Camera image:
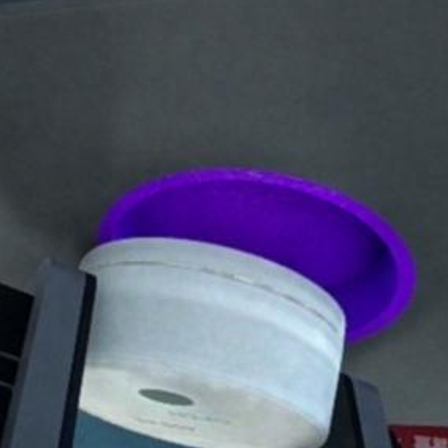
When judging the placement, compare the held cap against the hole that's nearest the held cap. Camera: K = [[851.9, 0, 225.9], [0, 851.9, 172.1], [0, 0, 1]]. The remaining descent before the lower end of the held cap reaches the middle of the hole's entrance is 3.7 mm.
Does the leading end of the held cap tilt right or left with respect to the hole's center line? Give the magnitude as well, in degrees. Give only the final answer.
right, 3°

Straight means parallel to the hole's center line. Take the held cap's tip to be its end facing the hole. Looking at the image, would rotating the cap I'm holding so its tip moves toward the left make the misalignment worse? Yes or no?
No

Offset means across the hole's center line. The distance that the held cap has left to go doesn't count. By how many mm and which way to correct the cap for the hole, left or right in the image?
5 mm right

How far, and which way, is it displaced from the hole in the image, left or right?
5 mm left

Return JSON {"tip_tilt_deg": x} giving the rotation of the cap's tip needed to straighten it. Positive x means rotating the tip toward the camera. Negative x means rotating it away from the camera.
{"tip_tilt_deg": -10}

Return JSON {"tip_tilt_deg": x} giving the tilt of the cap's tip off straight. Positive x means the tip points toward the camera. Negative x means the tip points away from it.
{"tip_tilt_deg": 10}

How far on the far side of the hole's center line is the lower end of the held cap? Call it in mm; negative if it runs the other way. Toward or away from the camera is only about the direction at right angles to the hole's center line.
4

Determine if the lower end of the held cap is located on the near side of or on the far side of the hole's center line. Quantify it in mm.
far side, 4 mm
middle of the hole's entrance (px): (252, 271)
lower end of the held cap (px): (211, 299)
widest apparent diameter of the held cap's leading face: 272 px
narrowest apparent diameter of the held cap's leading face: 98 px
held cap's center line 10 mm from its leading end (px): (196, 363)
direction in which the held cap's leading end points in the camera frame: [0.21, -0.85, 0.49]
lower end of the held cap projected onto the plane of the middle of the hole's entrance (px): (215, 278)
